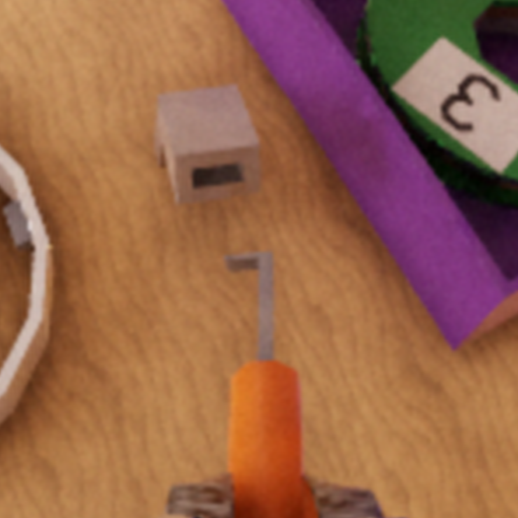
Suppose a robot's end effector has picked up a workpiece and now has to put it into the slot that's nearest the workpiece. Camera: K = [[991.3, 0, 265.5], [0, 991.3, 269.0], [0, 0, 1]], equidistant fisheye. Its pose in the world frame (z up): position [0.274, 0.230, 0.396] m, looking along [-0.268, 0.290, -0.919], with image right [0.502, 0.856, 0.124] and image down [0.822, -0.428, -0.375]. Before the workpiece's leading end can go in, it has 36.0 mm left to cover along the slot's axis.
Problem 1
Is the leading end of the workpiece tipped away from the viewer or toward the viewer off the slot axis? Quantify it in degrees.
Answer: Away, 4°

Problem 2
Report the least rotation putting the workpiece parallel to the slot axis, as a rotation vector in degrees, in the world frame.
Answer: [-5, 2, 11]

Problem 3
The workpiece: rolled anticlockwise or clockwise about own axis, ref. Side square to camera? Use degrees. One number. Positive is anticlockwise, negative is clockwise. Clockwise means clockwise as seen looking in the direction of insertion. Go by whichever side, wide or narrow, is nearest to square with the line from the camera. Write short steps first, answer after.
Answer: Across its leading end, its midline runs from [225, 261] to [273, 256]
Square to the camera, that would run from [225, 258] to [273, 259]
So it's rolled about 9° anticlockwise
Final answer: +9

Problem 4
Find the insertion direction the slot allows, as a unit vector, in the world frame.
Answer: [-0.83, 0.30, -0.46]

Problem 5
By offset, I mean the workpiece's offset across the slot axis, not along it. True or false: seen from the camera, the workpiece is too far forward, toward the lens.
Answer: False

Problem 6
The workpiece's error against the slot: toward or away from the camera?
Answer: Away

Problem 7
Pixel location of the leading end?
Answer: [249, 258]

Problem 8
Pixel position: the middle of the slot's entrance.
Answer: [217, 175]

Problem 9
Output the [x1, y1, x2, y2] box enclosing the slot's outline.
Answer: [191, 162, 243, 188]

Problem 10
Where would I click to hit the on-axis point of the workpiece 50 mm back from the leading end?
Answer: [246, 385]

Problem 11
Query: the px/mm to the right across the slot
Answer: 3.2

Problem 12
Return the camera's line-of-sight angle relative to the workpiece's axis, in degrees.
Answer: 40°

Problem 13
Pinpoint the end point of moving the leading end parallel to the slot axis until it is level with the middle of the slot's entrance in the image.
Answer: [225, 187]
